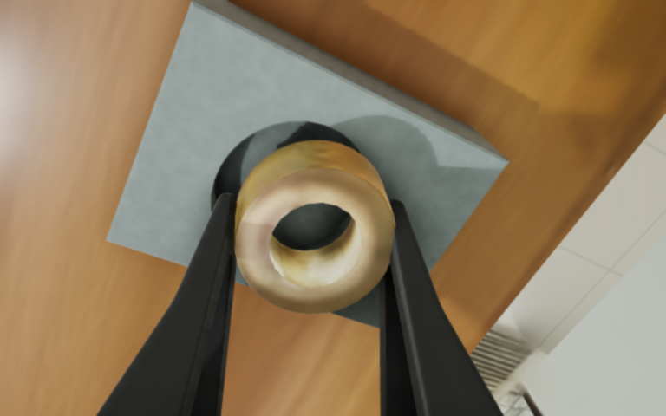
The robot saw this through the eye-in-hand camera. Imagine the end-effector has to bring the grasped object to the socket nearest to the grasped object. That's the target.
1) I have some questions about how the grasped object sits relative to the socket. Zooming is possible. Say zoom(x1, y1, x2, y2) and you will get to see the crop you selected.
zoom(80, 0, 460, 380)
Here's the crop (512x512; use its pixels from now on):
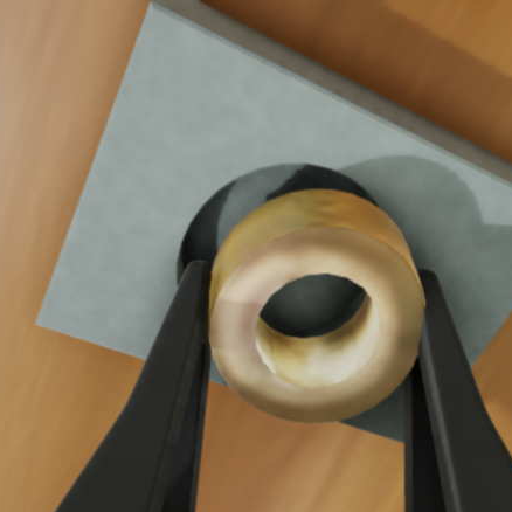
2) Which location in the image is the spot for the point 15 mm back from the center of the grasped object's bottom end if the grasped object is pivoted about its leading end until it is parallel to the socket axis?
(315, 325)
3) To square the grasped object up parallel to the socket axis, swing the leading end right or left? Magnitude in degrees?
Left, 4.3°
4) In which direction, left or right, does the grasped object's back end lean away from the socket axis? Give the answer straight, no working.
Left
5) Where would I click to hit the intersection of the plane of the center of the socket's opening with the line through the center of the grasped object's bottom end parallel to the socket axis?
(308, 280)
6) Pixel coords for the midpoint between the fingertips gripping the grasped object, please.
(313, 274)
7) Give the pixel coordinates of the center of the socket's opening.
(284, 269)
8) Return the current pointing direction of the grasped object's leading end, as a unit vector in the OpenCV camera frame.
[-0.04, -0.49, 0.87]
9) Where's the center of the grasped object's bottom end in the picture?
(309, 288)
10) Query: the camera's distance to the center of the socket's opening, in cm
14.0 cm
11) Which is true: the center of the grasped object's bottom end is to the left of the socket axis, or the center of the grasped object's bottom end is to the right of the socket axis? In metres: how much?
Right, 0.005 m
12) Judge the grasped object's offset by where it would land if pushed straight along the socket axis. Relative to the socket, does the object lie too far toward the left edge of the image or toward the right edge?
It lies too far toward the right edge.
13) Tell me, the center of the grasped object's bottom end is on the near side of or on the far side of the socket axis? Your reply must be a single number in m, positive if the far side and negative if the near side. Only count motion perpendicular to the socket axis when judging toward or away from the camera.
0.003
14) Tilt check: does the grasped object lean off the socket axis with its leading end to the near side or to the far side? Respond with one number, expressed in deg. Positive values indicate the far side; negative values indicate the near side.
0.3
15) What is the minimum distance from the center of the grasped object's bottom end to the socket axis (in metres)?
0.006 m
